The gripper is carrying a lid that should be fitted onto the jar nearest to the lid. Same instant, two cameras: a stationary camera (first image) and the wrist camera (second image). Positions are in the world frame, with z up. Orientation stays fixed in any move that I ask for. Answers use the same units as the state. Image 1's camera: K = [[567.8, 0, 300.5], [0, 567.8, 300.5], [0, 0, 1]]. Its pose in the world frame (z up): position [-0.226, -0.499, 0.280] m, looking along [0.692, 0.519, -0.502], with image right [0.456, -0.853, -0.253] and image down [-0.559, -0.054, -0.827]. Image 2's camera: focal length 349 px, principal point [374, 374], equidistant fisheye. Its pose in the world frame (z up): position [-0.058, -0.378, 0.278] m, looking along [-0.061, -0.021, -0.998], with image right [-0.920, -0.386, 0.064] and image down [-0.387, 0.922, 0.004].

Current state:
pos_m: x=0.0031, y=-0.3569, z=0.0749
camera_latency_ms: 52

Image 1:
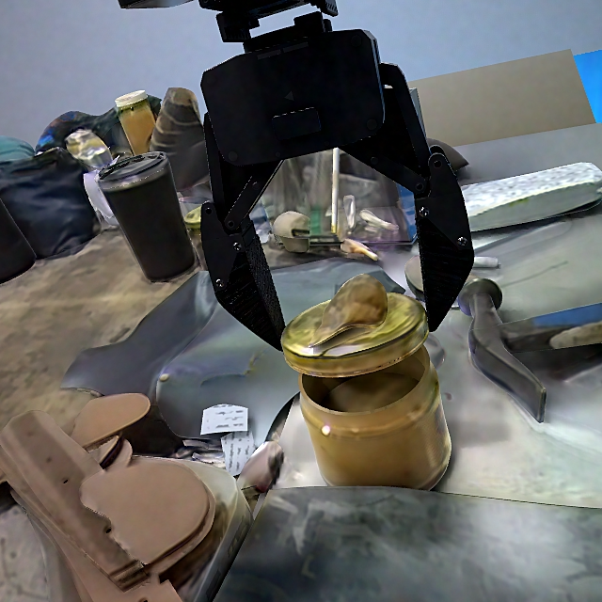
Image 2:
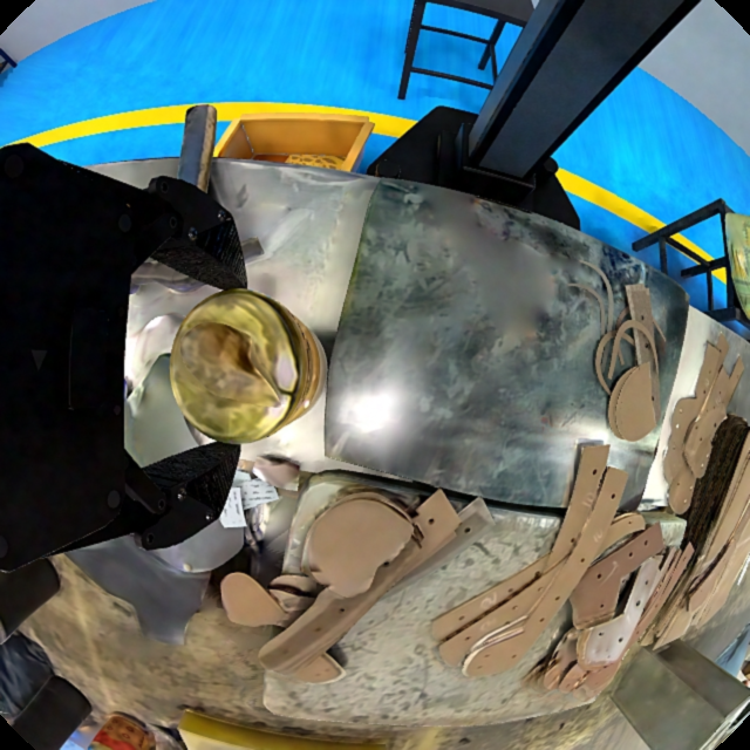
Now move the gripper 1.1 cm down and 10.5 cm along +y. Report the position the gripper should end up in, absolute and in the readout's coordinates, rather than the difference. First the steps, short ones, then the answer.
Now at x=0.0031, y=-0.3569, z=0.0749
Move by x=0.0000, y=0.1050, z=-0.0110
x: 0.0031 + 0.0000 = 0.0031
y: -0.3569 + 0.1050 = -0.2519
z: 0.0749 - 0.0110 = 0.0639
Final answer: x=0.0031, y=-0.2519, z=0.0639
